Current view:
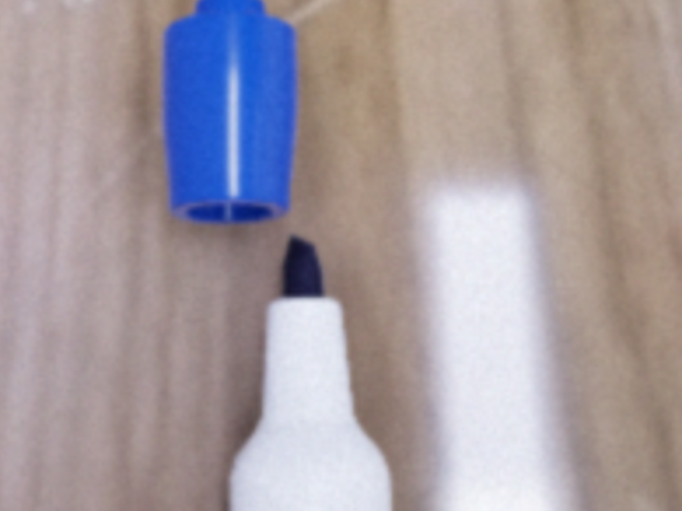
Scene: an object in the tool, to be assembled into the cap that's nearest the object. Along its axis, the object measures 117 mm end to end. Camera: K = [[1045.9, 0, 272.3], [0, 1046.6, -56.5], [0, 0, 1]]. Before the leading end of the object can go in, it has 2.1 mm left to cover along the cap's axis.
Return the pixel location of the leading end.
(297, 231)

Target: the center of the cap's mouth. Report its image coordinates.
(229, 213)

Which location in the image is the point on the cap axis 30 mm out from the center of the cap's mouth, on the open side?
(228, 483)

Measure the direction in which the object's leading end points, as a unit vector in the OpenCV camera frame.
[-0.02, -0.89, 0.45]

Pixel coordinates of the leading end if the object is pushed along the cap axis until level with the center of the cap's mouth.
(296, 215)

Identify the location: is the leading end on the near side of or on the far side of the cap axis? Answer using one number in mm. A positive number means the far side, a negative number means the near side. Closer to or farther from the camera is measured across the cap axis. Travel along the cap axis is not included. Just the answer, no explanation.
1.9

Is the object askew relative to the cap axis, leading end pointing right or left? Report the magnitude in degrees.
Left, 0.3°
